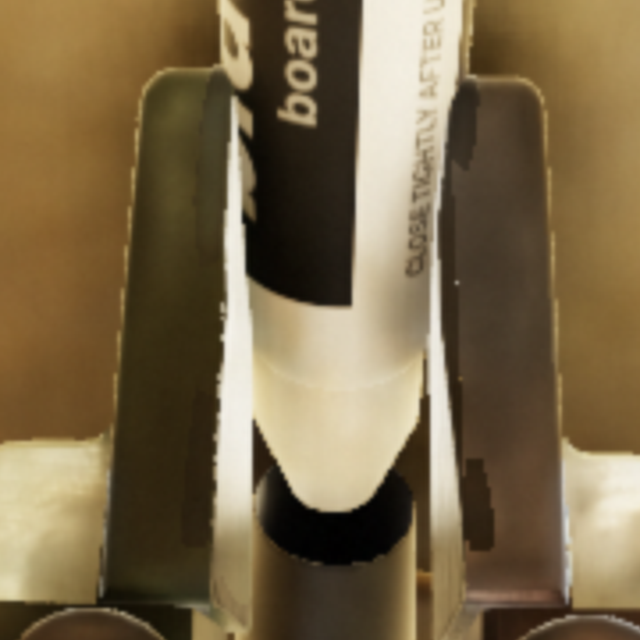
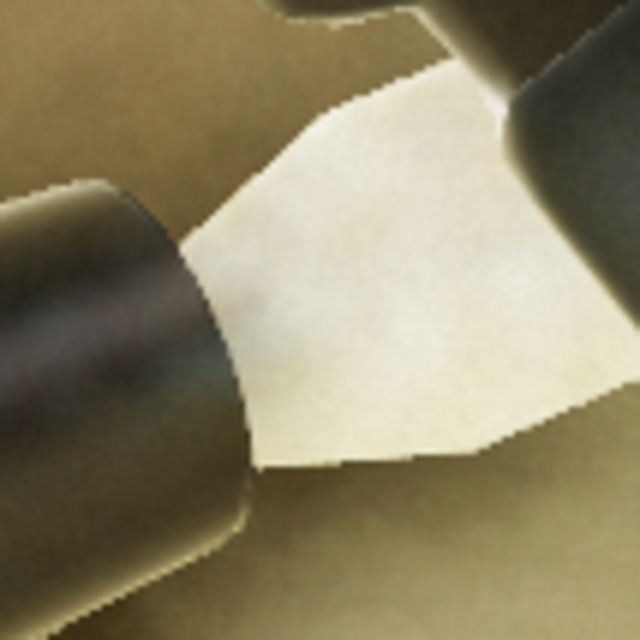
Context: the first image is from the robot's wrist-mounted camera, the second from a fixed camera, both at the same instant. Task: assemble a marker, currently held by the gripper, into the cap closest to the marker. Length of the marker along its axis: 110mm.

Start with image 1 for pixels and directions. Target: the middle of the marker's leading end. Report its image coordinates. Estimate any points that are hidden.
[333, 478]

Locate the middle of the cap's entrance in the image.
[334, 506]

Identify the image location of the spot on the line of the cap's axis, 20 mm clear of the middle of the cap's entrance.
[344, 347]

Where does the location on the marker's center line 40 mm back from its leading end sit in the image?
[343, 111]

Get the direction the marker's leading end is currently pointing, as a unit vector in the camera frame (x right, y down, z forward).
[-0.02, 0.83, 0.56]

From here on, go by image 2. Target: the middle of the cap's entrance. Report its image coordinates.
[151, 362]

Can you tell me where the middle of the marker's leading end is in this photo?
[184, 374]

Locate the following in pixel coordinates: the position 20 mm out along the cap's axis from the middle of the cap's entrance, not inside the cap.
[594, 183]

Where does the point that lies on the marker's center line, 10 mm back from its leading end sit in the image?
[403, 279]

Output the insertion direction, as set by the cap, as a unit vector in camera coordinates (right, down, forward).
[-0.85, 0.34, -0.40]

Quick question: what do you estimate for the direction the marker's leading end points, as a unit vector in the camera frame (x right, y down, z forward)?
[-0.84, 0.36, -0.41]

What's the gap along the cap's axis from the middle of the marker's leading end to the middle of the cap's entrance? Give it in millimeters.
1.7 mm

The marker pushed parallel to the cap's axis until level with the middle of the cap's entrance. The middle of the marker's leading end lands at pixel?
[146, 390]

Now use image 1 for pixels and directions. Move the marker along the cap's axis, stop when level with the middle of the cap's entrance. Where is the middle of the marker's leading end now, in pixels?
[333, 490]

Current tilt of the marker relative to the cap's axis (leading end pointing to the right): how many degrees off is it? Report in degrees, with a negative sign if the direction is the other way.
+1

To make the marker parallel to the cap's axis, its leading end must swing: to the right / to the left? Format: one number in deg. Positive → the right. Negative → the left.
-1

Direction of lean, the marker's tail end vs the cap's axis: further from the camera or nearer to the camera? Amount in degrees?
0°

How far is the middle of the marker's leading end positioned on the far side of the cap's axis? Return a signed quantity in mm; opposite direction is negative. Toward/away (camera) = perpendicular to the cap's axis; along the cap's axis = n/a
+1.9

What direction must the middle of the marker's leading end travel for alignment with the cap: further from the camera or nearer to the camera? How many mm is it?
nearer, 1.9 mm
